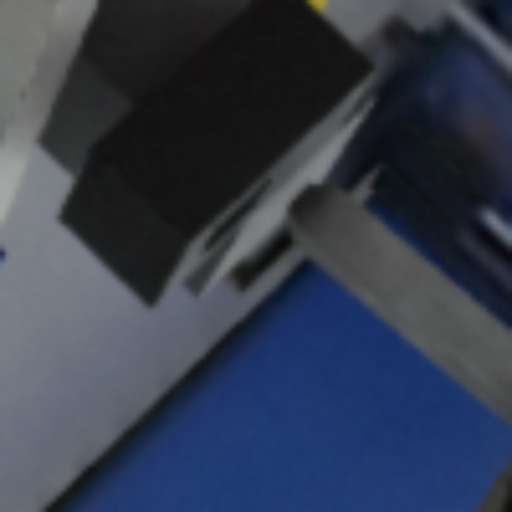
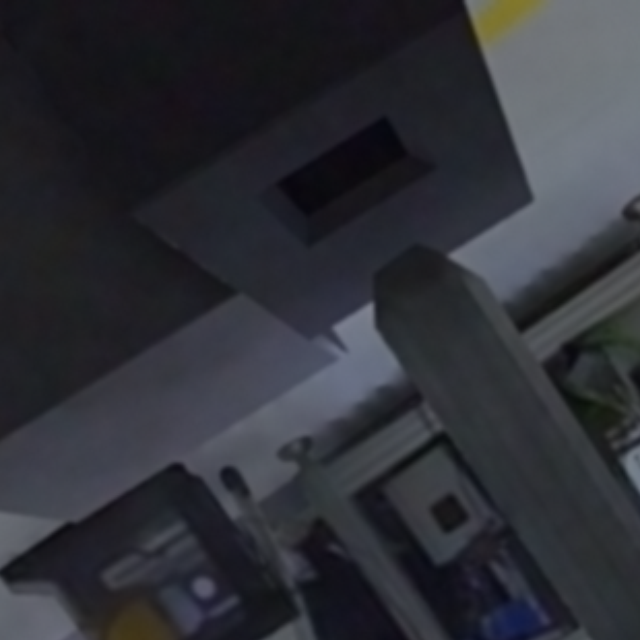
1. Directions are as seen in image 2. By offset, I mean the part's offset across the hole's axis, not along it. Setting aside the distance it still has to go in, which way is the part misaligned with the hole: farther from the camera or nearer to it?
Farther
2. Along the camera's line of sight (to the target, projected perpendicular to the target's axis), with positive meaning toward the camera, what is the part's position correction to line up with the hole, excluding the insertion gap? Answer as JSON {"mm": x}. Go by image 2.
{"mm": 9.1}
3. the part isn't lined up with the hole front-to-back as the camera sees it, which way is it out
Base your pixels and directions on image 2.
back, away from the camera
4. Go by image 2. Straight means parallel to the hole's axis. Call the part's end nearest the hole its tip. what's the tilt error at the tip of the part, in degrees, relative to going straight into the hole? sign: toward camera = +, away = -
+4.0°
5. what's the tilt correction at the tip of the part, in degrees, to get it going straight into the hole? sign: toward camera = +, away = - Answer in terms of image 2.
-4.0°
